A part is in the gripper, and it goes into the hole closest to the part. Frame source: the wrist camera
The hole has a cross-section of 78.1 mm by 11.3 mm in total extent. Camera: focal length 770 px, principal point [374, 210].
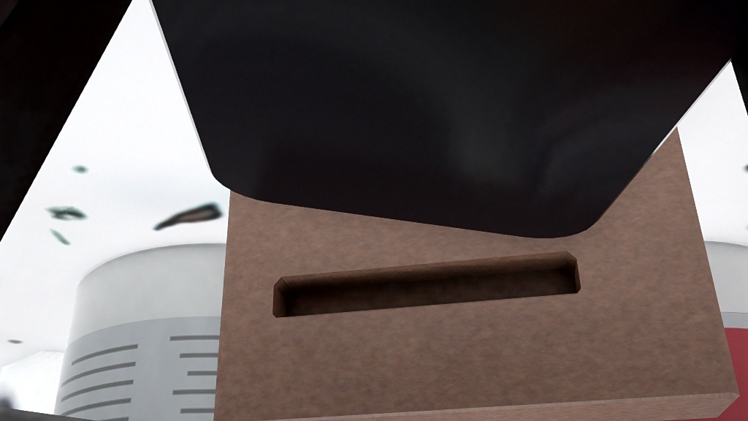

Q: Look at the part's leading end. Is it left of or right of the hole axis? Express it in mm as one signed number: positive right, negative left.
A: 1.7

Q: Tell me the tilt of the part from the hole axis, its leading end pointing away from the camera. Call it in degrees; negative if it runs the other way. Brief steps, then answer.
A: Leading end at [398, 201]
50 mm back along its center line: [424, 70]
If it were straight, that would be at [347, 55]
The difference has a component of 33.6 px towards the camera
At about 5.2 px/mm, that's 33.6 / 5.2 = 6.5 mm
Its back end leans asin(6.5 / 50) = 7° that way, so its leading end points away from the camera
Answer: 7

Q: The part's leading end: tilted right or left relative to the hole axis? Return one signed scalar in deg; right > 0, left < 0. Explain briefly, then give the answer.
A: Leading end at [398, 201]
50 mm back along its center line: [424, 70]
If it were straight, that would be at [347, 55]
The difference has a component of 66.2 px right
At about 6.54 px/mm, that's 66.2 / 6.54 = 10.1 mm
Its back end leans asin(10.1 / 50) = 12° that way, so its leading end points left
Answer: -12

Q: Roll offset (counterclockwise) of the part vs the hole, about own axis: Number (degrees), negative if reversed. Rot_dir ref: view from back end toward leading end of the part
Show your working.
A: Across its leading end, its midline runs from [249, 180] to [548, 221]
Matched to the hole, that would run from [246, 201] to [547, 200]
So it's rolled about 9° clockwise
Answer: -9

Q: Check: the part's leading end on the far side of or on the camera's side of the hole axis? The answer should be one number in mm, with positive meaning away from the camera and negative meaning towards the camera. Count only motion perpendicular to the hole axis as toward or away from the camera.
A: 3.7

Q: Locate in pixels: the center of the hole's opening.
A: [421, 284]

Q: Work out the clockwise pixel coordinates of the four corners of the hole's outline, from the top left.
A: [274, 277], [575, 250], [581, 292], [272, 318]

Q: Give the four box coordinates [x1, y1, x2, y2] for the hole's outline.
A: [272, 250, 581, 318]

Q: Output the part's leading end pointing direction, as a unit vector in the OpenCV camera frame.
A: [-0.05, 0.39, 0.92]

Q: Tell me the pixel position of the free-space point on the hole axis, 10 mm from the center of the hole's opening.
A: [415, 270]

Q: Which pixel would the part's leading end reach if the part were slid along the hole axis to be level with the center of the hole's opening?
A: [422, 269]
